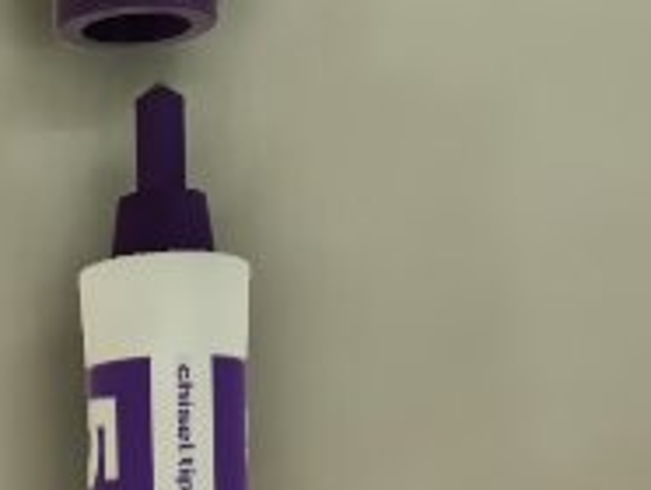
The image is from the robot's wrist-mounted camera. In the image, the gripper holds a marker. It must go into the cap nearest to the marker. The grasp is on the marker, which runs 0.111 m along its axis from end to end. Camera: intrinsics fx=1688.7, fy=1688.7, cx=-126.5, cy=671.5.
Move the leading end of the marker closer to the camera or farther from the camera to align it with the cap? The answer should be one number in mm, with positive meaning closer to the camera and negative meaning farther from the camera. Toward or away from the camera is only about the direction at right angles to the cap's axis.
-1.5
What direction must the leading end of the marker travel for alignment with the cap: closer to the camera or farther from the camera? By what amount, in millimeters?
Farther, 1.5 mm
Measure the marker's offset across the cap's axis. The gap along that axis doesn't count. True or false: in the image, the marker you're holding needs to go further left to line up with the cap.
True
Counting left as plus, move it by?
2.3 mm
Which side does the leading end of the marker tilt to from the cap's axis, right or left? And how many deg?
Left, 1.1 degrees
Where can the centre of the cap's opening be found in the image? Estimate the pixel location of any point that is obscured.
(136,28)
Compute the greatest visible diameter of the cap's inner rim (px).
111 px
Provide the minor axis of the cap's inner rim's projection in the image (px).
30 px
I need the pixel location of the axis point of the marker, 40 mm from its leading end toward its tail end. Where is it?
(168,474)
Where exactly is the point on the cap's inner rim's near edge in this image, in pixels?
(135,13)
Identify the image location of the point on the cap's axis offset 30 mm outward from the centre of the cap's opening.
(137,325)
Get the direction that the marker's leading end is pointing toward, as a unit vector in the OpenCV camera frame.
[-0.03, -1.00, -0.02]
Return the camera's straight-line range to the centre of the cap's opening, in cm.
18.7 cm
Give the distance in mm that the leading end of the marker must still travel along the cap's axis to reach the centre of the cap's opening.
5.7 mm
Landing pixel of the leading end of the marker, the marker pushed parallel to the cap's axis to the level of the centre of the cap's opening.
(158,23)
